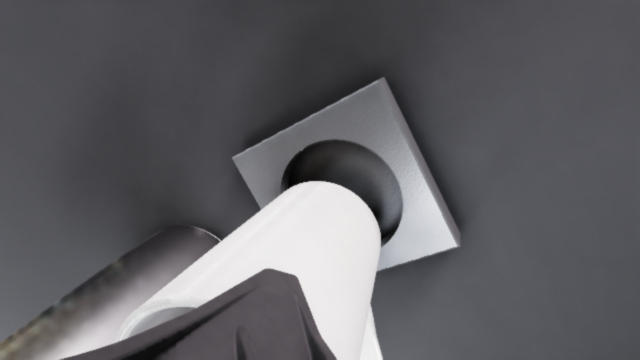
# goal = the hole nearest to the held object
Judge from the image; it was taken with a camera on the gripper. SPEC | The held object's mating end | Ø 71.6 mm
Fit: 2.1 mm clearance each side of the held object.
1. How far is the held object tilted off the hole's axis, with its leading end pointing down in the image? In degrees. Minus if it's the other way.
-1
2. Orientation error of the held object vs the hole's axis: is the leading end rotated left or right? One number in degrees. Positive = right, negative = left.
-1
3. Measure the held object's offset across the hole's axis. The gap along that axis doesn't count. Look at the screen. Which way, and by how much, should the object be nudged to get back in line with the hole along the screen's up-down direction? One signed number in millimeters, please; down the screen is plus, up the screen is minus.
-20 mm
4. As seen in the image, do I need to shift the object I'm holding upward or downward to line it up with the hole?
upward
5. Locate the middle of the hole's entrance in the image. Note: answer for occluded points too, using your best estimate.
[338, 201]
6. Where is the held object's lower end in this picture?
[323, 233]
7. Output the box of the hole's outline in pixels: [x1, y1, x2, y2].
[280, 139, 402, 257]
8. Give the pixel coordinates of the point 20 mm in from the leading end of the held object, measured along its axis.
[314, 250]
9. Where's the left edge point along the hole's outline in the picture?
[280, 193]
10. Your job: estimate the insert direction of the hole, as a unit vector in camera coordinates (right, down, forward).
[0.31, -0.33, 0.89]
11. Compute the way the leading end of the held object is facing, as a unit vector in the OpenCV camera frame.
[0.29, -0.34, 0.89]
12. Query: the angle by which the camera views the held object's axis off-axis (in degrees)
32°
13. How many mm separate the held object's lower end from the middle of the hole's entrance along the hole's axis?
6 mm
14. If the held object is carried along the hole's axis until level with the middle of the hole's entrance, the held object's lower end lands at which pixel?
[326, 229]
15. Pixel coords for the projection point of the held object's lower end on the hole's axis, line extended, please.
[336, 205]
